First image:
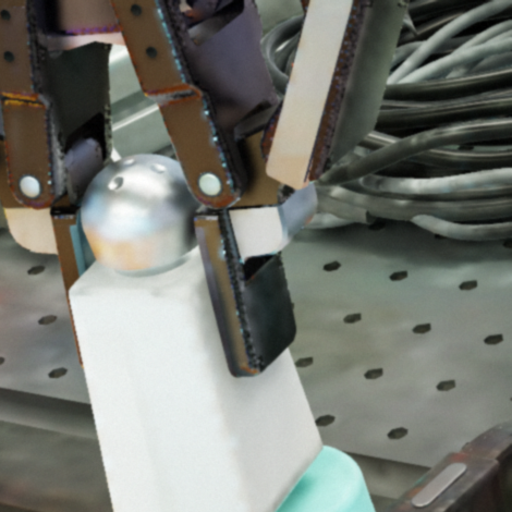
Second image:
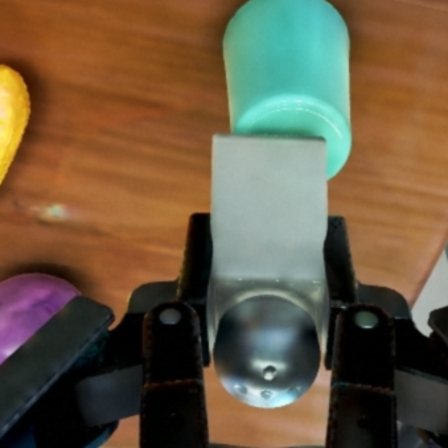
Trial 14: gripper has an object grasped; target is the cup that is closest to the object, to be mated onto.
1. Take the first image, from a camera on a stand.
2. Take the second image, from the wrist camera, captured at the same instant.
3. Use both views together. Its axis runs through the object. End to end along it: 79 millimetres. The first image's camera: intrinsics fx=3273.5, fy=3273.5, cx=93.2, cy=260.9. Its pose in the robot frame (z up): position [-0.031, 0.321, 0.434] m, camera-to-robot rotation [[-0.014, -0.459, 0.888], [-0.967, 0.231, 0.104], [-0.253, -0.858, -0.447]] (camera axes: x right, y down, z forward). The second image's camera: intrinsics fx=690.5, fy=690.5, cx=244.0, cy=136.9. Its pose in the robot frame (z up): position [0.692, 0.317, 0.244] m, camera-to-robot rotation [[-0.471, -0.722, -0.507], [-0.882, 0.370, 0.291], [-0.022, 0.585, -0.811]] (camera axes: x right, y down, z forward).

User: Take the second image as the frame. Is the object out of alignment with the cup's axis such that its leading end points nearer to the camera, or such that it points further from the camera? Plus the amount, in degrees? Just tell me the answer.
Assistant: further, 0.9°
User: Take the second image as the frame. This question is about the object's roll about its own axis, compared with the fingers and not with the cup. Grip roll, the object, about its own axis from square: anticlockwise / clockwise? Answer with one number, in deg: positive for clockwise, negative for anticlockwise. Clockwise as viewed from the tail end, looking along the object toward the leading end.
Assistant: 1.7
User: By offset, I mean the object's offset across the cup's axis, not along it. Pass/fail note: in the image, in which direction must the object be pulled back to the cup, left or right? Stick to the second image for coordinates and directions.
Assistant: Right
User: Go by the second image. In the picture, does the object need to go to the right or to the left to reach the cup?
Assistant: It needs to go to the right.
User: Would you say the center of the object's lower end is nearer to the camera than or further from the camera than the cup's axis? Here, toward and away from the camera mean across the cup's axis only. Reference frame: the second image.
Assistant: further
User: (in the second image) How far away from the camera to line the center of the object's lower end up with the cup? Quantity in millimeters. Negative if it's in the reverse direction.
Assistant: -7.8
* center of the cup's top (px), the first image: (273, 488)
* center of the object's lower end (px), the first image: (221, 488)
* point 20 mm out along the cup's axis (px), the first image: (252, 410)
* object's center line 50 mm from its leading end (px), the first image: (164, 287)
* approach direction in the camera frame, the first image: [0.25, 0.86, 0.45]
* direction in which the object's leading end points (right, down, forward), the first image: [0.25, 0.87, 0.43]
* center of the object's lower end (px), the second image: (267, 177)
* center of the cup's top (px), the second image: (291, 148)
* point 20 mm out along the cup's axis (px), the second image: (293, 188)
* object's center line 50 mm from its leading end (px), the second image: (266, 296)
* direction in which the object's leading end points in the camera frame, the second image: [0.03, -0.57, 0.82]
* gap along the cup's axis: 5.1 mm
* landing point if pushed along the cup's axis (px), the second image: (267, 167)
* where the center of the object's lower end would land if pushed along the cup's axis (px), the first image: (227, 508)
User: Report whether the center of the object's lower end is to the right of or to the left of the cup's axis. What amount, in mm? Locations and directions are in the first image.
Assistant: left, 10.8 mm
